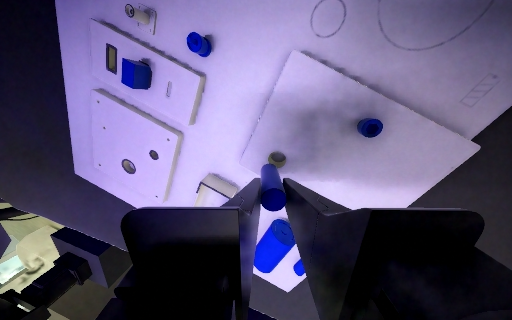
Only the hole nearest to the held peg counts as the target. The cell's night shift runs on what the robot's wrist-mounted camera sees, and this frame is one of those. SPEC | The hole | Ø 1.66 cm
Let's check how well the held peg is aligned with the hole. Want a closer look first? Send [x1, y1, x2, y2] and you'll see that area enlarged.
[220, 120, 320, 220]
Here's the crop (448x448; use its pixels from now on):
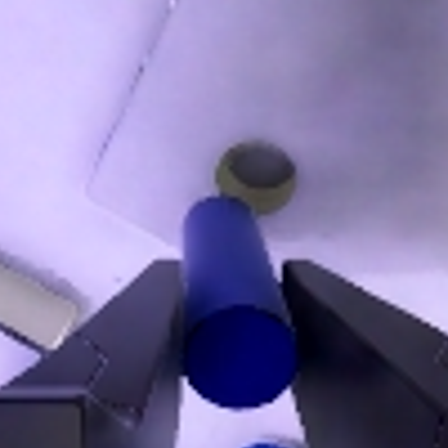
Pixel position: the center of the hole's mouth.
(255, 179)
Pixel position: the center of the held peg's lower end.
(220, 231)
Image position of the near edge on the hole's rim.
(266, 142)
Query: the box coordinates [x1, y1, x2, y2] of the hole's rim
[215, 140, 296, 215]
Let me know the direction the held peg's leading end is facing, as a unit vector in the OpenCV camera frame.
[0.03, -0.28, 0.96]
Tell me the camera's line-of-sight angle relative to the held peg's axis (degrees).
21
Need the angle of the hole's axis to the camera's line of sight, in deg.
23
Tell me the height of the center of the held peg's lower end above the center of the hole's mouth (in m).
0.0088
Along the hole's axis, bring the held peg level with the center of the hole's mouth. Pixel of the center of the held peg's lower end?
(226, 213)
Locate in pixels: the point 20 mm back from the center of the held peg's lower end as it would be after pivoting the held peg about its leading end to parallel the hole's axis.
(203, 280)
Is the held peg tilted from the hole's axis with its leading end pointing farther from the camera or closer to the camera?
Farther
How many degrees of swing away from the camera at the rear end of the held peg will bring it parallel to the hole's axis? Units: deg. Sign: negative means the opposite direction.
9
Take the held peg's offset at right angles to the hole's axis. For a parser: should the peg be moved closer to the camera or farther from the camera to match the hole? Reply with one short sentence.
It should be moved closer to the camera.
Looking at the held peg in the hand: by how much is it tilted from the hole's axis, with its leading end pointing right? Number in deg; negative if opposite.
-10
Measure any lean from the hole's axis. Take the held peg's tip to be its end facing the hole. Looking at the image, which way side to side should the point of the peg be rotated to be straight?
Right
